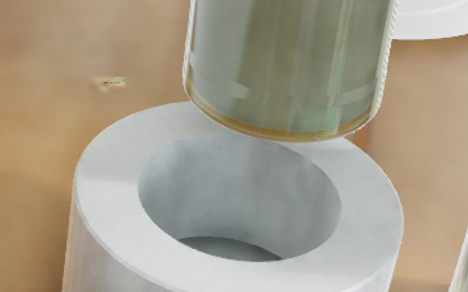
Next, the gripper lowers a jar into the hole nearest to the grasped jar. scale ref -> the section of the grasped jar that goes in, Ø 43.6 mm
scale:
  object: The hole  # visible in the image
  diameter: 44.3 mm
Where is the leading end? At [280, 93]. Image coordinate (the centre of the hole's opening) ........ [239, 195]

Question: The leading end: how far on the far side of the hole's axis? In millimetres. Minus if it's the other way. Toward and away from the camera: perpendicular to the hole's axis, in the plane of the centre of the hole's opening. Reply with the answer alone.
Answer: 21.1
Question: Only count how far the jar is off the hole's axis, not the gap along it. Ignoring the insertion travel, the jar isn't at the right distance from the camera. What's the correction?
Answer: Bring it closer to the camera.
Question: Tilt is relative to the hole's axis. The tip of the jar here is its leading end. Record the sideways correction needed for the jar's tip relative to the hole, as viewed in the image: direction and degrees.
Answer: Left, 3°
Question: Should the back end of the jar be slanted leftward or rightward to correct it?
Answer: It should be slanted rightward.
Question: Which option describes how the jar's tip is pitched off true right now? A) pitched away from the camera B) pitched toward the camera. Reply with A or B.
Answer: B
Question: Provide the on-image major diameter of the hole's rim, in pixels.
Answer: 206
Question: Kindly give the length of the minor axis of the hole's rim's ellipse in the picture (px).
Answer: 124
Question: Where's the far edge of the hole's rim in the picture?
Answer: [251, 136]
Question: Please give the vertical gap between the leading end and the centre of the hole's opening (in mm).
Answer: 13.5
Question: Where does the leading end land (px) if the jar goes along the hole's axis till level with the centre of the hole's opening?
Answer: [271, 143]
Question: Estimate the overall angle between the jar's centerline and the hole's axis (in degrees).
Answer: 4
